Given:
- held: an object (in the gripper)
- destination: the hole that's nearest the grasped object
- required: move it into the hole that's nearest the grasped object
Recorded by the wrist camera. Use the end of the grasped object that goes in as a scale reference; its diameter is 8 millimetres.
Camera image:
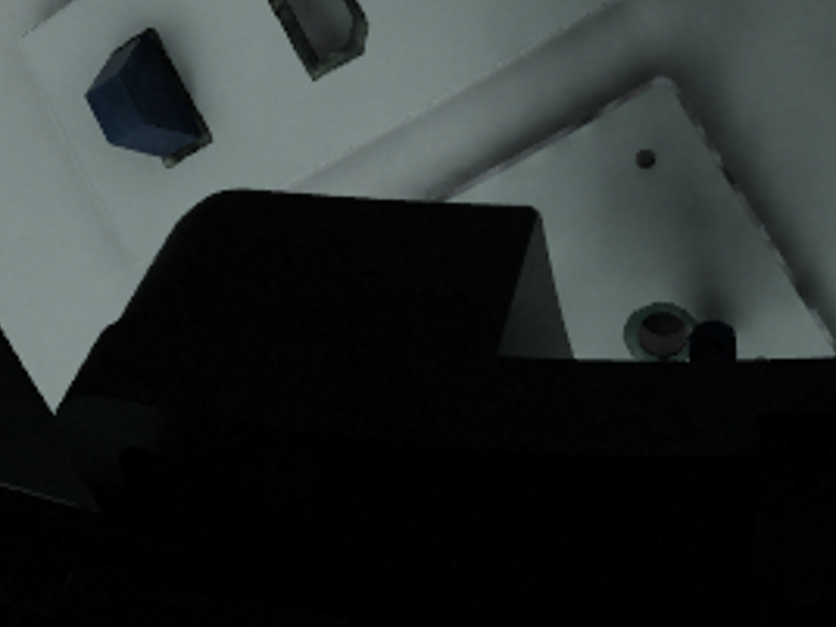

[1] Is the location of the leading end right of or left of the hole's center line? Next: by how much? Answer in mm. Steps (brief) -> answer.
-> Leading end at (712,338), hole at (662,335)
Gap along the axis ≈ 3.1 mm
Pushed straight in, it lands at (712,331)
Its miss has a component of 49.4 px right
Scale that way ≈ 5.77 px/mm
Offset = 49.4 / 5.77 = 8.6 mm
So: 8.6 mm right
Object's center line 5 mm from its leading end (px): (712,353)
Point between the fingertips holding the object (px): (709,379)
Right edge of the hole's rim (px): (688,335)
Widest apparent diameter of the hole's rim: 51 px
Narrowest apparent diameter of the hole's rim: 45 px
